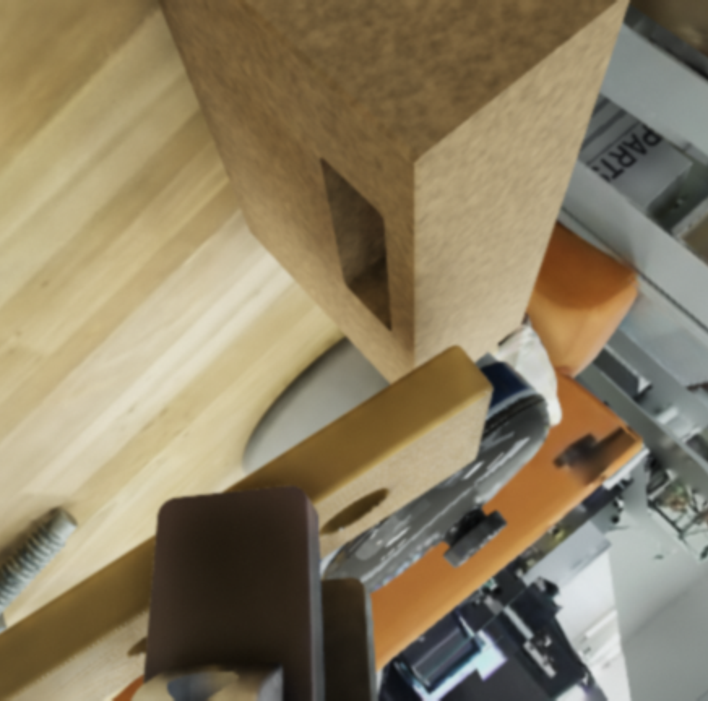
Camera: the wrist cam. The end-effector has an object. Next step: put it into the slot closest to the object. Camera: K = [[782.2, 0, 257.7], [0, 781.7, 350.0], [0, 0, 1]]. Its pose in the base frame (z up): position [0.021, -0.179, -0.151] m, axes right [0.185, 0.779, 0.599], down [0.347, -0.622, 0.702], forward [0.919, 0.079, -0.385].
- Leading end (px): (470, 406)
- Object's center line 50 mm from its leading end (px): (218, 567)
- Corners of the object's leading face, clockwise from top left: (458, 338), (497, 386), (479, 458), (450, 420)
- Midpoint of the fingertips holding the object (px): (281, 543)
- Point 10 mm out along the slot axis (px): (315, 292)
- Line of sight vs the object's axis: 77 deg
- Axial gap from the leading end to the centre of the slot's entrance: 1.8 mm
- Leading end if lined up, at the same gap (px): (352, 262)
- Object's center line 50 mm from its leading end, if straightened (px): (238, 597)
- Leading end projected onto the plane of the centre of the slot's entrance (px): (478, 399)

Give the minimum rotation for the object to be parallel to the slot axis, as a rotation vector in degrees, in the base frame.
[-7, 0, 1]

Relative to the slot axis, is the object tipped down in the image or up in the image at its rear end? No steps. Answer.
Up

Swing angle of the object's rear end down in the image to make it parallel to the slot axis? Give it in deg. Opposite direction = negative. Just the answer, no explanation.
7

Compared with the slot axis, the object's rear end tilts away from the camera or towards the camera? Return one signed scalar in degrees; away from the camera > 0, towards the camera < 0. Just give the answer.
1

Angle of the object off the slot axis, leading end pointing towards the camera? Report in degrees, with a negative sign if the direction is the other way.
1

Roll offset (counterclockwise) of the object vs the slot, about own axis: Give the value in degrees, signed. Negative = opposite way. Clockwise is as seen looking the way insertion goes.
2

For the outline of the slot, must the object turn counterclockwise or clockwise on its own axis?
Clockwise

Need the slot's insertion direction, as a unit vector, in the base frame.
[0.00, 1.00, 0.00]

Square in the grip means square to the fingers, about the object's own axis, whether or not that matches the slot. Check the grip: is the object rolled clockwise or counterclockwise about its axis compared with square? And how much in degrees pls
Clockwise, 12 deg

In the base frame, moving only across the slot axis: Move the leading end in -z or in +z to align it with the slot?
-z

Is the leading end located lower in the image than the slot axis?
Yes

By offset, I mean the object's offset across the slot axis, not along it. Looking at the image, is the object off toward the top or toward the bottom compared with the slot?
It's off toward the bottom of the image.
